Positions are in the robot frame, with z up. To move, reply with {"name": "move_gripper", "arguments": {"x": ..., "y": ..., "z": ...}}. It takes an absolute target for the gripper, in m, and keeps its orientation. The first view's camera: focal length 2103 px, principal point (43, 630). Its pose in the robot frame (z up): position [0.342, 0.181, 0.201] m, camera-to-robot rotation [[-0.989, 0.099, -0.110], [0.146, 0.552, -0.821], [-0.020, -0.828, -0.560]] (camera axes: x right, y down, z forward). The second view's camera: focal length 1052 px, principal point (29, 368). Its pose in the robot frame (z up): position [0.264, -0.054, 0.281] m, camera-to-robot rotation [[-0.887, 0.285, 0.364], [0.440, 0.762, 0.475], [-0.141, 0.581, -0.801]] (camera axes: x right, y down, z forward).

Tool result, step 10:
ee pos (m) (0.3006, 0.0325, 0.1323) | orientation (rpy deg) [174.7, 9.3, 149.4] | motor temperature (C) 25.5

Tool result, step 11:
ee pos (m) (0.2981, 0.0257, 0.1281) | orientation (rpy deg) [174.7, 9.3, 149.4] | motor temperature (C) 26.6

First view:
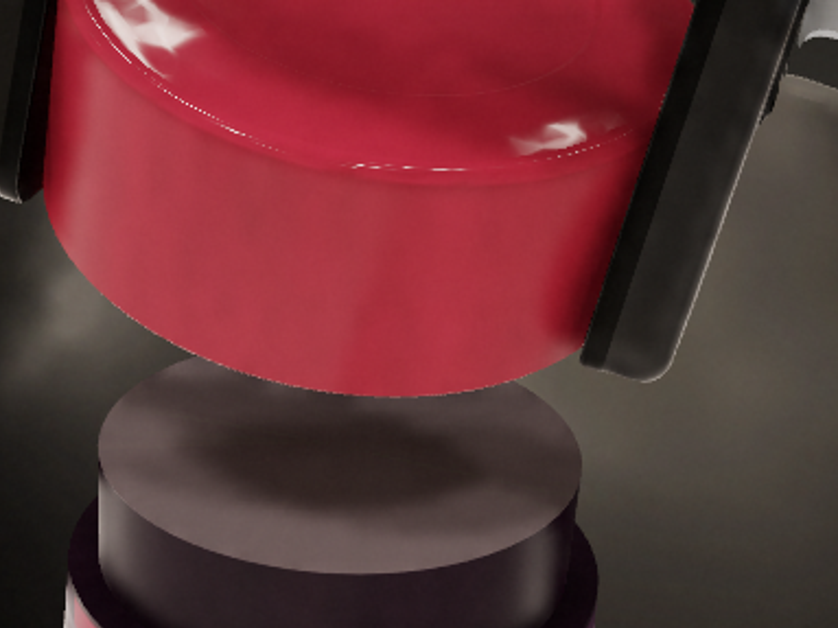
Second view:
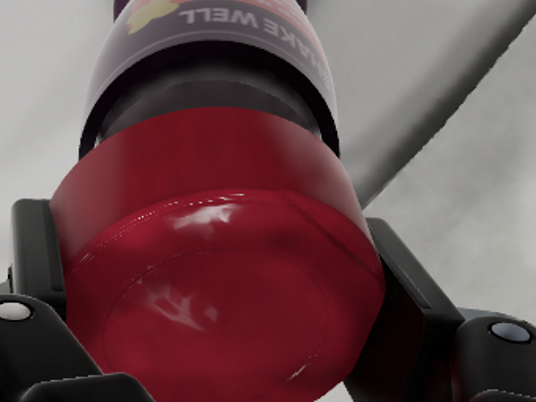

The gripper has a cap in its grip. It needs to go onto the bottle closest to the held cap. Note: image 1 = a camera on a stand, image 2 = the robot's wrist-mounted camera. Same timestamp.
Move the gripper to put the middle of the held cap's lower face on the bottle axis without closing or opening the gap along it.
{"name": "move_gripper", "arguments": {"x": 0.2978, "y": 0.0288, "z": 0.1281}}
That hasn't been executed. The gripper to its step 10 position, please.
{"name": "move_gripper", "arguments": {"x": 0.3006, "y": 0.0325, "z": 0.1323}}
